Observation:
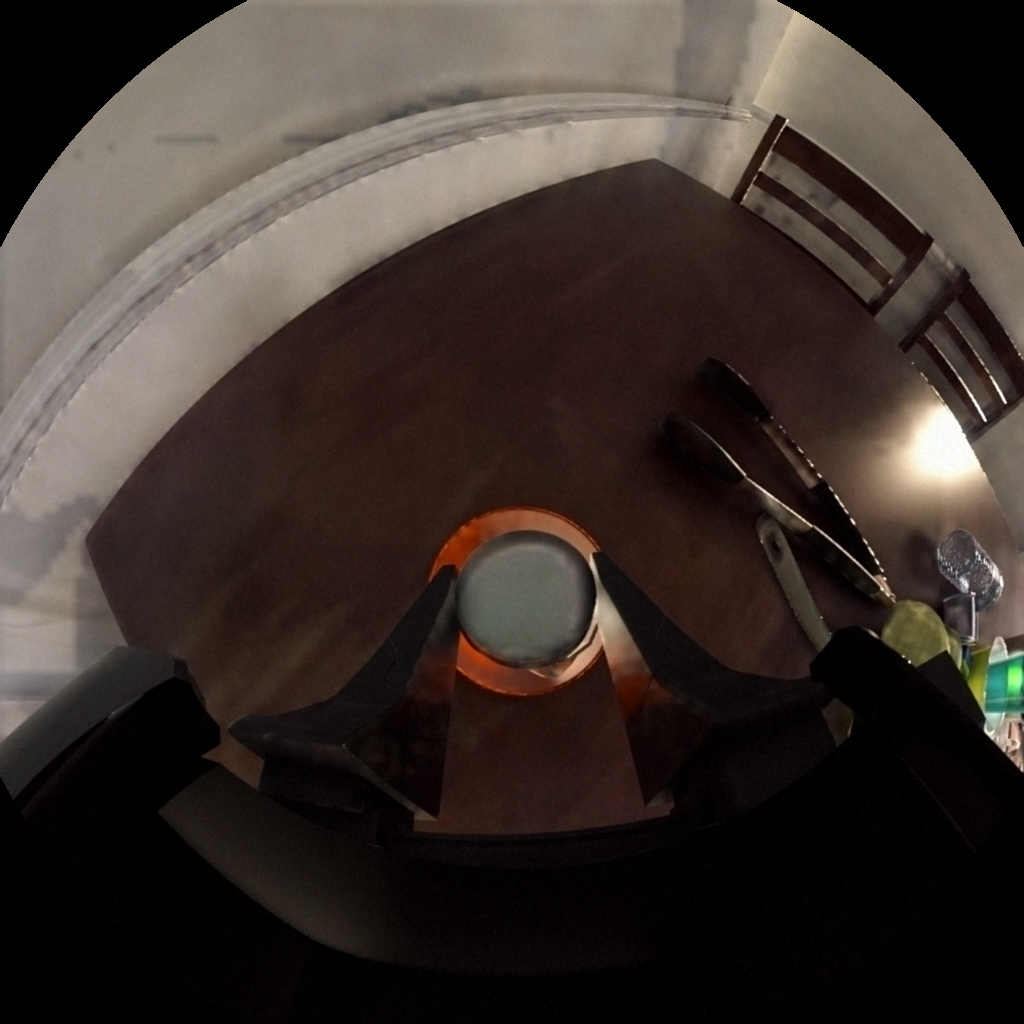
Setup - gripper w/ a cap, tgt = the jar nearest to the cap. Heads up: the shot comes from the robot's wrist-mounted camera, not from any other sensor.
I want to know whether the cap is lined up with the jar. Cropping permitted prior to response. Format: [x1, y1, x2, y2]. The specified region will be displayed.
[410, 430, 710, 730]
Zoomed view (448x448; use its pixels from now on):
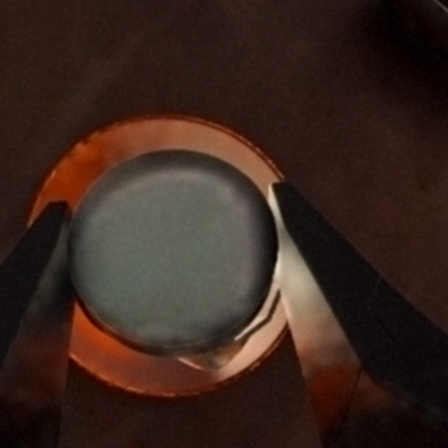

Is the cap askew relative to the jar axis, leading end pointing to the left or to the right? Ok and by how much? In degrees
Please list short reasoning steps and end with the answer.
Leading end at x=174, y=261
10 mm back along its center line: x=172, y=243
If it were straight, that would be at x=181, y=257
The difference has a component of 8.6 px to the left
At about 5.05 px/mm, that's 8.6 / 5.05 = 1.7 mm
Its tail end leans asin(1.7 / 10) = 10° that way, so its leading end points to the right
Answer: Right, 10 degrees

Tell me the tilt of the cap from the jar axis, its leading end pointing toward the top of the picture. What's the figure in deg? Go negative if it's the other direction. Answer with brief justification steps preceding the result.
Leading end at x=174, y=261
10 mm back along its center line: x=172, y=243
If it were straight, that would be at x=181, y=257
The difference has a component of 14.4 px toward the top of the picture
At about 5.04 px/mm, that's 14.4 / 5.04 = 2.9 mm
Its tail end leans asin(2.9 / 10) = 17° that way, so its leading end points toward the bottom of the picture
Answer: -17

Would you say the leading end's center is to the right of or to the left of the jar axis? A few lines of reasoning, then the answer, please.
Leading end at x=174, y=261, jar at x=210, y=272
Gap along the axis ≈ 8.1 mm
Pushed straight on, it lands at x=169, y=264
Its miss has a component of 41.1 px to the left
Scale that way ≈ 4.37 px/mm
Offset = 41.1 / 4.37 = 9.4 mm
Answer: Left

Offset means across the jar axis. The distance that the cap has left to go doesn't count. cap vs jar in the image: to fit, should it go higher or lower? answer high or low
low

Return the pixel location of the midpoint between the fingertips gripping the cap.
x=160, y=211

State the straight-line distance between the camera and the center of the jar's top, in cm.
13.6 cm

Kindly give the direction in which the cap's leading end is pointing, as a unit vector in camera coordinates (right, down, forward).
[0.08, 0.57, 0.82]
